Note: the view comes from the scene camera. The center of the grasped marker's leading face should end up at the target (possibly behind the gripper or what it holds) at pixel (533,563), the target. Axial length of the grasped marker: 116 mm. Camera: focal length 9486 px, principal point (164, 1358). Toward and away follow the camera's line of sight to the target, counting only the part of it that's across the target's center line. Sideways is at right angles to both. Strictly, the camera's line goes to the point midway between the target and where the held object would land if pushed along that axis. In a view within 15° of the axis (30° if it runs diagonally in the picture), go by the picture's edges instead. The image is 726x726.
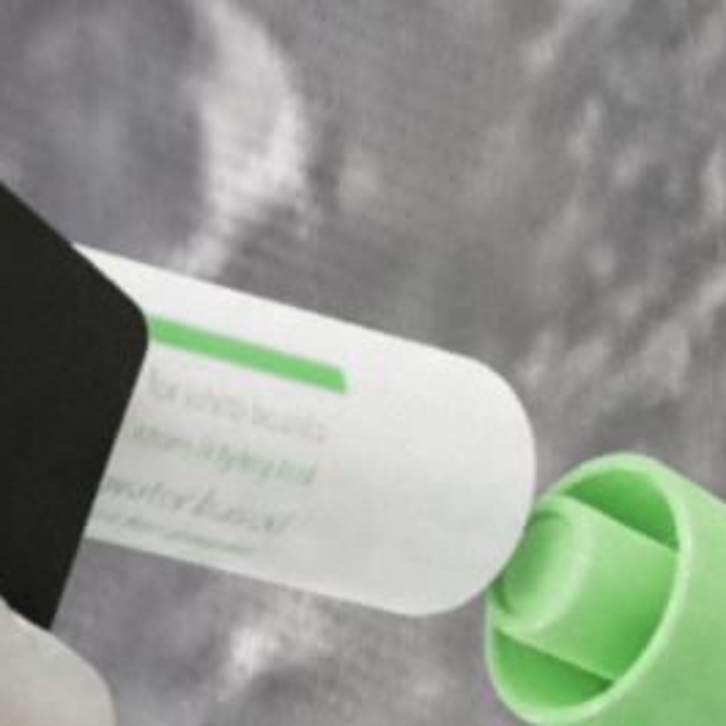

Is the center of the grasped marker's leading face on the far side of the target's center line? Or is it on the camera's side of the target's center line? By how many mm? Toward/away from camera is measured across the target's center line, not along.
6.7 mm to the far side

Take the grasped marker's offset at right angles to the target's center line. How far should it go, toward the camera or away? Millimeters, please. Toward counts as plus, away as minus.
+6.7 mm

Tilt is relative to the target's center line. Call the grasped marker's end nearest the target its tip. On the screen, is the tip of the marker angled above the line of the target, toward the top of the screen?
Yes

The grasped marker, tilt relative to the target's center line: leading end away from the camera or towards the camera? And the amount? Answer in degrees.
10.5° away

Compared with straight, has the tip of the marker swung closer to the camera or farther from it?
farther

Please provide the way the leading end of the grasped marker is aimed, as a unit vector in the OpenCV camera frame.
[0.66, 0.10, 0.74]

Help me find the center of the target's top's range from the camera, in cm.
61.2 cm

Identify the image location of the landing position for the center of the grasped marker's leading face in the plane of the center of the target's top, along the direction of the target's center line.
(486, 509)
